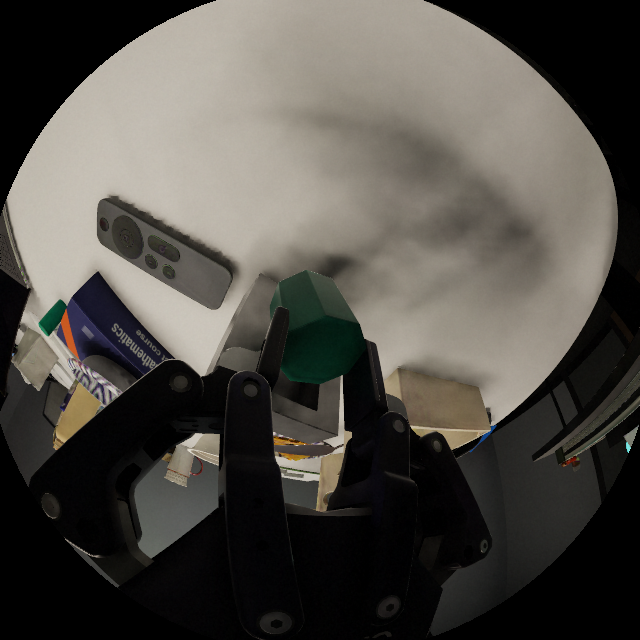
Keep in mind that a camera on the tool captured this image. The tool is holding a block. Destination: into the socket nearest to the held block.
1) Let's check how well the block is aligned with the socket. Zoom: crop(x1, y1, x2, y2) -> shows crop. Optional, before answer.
crop(170, 280, 380, 490)
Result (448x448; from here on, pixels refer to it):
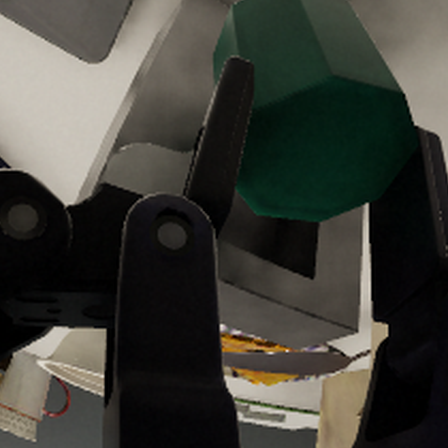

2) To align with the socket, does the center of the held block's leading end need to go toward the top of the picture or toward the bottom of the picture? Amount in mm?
down, 5.0 mm

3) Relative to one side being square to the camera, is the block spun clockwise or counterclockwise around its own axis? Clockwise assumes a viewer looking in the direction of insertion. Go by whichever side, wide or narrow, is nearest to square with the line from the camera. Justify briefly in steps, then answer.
Across its leading end, its midline runs from [239, 148] to [308, 161]
Square to the camera, that would run from [242, 137] to [308, 172]
So it's rolled about 27° counterclockwise
Answer: counterclockwise

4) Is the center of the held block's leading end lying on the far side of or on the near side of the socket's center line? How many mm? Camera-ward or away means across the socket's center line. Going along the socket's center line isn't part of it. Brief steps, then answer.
Leading end at [275, 155], socket at [265, 186]
Gap along the axis ≈ 12.8 mm
Pushed straight in, it lands at [246, 176]
Its miss has a component of 9.2 px to the near side
Scale that way ≈ 2.75 px/mm
Offset = 9.2 / 2.75 = 3.3 mm
Answer: near side, 3.3 mm

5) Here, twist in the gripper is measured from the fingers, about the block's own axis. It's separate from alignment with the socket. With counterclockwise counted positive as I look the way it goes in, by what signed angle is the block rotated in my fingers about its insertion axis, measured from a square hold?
13°

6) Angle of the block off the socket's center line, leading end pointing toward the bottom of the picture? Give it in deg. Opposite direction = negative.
19

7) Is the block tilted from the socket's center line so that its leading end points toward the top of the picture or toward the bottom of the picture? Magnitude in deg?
down, 19°

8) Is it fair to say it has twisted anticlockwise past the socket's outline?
Yes
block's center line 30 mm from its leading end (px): [326, 56]
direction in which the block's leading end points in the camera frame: [-0.41, 0.77, 0.49]
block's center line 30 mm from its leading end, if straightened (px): [359, 90]
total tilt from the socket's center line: 19°
